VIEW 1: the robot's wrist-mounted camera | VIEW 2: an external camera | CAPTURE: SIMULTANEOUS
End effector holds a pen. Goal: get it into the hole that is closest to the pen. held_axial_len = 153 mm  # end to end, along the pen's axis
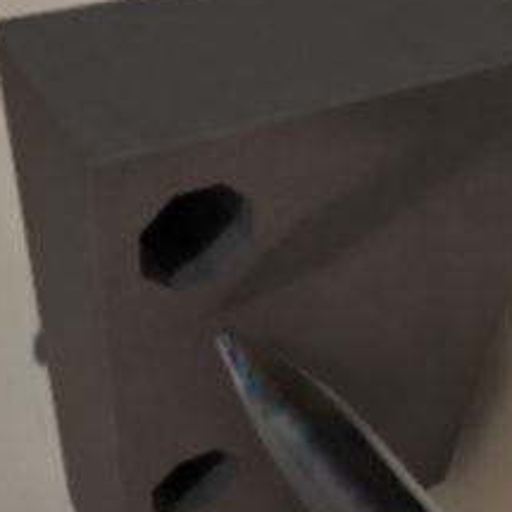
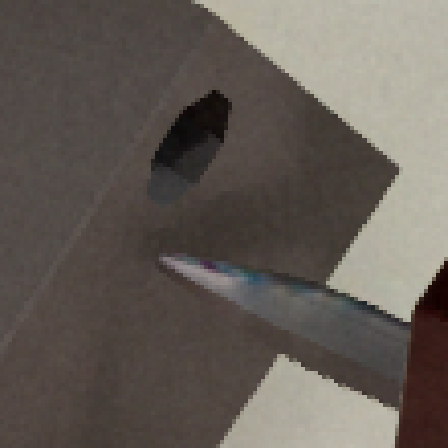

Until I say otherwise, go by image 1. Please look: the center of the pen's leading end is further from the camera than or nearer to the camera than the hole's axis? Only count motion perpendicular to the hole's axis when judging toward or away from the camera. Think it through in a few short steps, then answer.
Image 1: leading end at [221, 330], hole at [198, 239]
Image 2: leading end at [159, 258], hole at [188, 148]
Let g be the gap along the axis, d the offset away from image 1's camera, and s the offset to the right in image 1
s ≈ -3.1 mm
In image 1 it looks 8.1 mm out along the axis: 0.73 g + 0.69 d + 0.02 s = 8.1
In image 2 it looks 9.4 mm across the axis (down is positive): 0.91 d - 0.41 s = 9.4
Solving: g = 2.7 mm, d = 8.9 mm
Final answer: Further
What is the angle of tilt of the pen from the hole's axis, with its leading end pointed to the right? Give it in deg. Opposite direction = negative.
-4
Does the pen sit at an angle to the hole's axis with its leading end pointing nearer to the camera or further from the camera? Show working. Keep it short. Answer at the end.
If it were straight, the pen would be seen about 52° from end-on
It's seen about 45° from end-on
Its back end leans 52 - 45 = 7° nearer to the camera, so its leading end points further from the camera
Final answer: Further
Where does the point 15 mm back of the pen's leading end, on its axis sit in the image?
[304, 425]
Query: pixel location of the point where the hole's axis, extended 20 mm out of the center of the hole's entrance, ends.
[313, 394]
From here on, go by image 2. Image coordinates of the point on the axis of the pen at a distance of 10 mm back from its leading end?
[257, 302]
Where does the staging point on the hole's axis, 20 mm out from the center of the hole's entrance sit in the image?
[370, 263]
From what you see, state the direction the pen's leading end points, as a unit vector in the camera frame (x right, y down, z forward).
[-0.82, -0.39, 0.42]
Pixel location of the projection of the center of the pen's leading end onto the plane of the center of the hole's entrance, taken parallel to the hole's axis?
[133, 242]
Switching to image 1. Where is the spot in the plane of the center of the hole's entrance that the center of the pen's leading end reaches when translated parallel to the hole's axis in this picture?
[208, 311]
